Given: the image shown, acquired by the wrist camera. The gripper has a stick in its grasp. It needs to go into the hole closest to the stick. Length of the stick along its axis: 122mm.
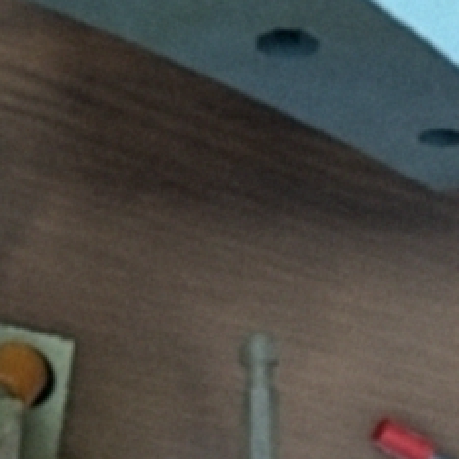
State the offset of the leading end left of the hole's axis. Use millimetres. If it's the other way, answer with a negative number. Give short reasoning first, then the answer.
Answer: Leading end at (259, 334), hole at (287, 44)
Gap along the axis ≈ 66.1 mm
Pushed straight in, it lands at (274, 44)
Its miss has a component of 13.2 px left
Scale that way ≈ 4.49 px/mm
Offset = 13.2 / 4.49 = 2.9 mm
Answer: 2.9
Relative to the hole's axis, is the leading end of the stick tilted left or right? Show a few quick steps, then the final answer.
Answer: Leading end at (259, 334)
20 mm back along its center line: (259, 433)
If it were straight, that would be at (254, 433)
The difference has a component of 5.3 px right
At about 4.98 px/mm, that's 5.3 / 4.98 = 1.1 mm
Its rear end leans asin(1.1 / 20) = 3° that way, so its leading end points left
Answer: left
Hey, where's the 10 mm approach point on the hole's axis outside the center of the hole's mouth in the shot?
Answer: (285, 83)
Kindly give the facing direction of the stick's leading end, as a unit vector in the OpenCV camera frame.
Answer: [-0.01, -1.00, 0.05]
